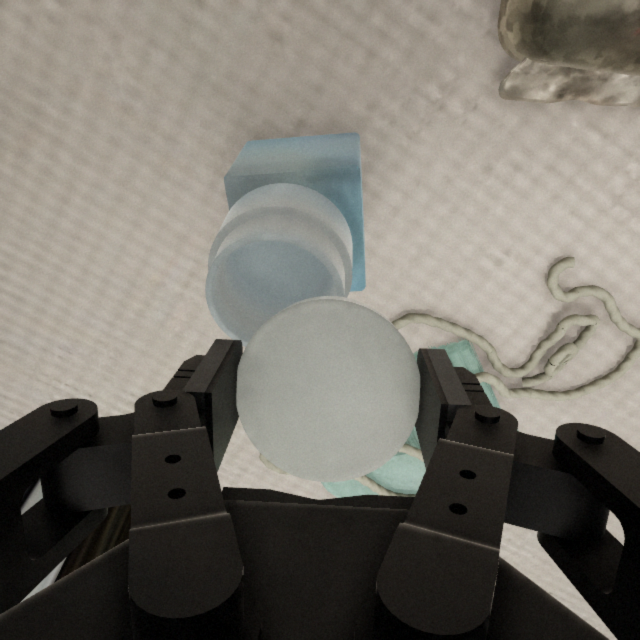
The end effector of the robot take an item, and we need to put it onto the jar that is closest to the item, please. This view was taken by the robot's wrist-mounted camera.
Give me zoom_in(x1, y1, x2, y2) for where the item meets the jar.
zoom_in(120, 190, 490, 560)
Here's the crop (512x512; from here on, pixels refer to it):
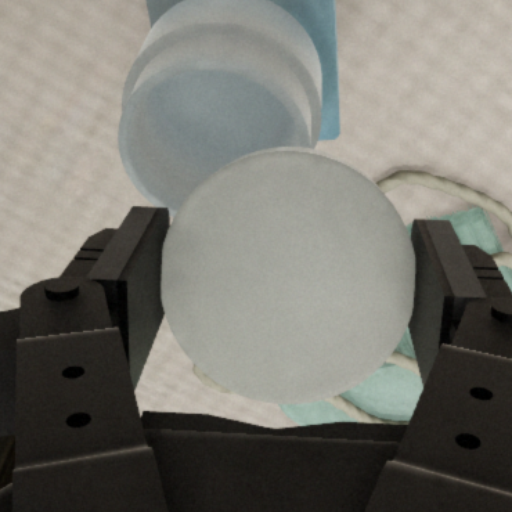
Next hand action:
Swing the item's rear end 4 degrees right and 27 degrees away from the camera, pivoting on its leading end. Shift the item 2.0 cm left and 1.1 cm towards the camera. Then push it straight on.
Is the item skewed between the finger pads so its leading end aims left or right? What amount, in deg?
right, 1 degree
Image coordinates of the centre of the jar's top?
(213, 150)
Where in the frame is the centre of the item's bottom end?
(289, 262)
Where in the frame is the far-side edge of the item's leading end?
(269, 372)
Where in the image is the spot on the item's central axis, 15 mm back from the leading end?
(287, 277)
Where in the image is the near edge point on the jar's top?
(222, 61)
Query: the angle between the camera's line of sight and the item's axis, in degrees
12 degrees
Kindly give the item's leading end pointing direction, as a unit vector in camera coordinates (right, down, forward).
[0.05, -0.09, 0.99]
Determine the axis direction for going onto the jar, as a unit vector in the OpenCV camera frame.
[0.05, -0.53, 0.84]
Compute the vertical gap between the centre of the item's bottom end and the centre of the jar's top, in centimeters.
2.3 cm
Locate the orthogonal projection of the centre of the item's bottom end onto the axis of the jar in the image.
(200, 206)
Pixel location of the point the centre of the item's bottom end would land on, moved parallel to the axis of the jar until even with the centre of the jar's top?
(292, 202)
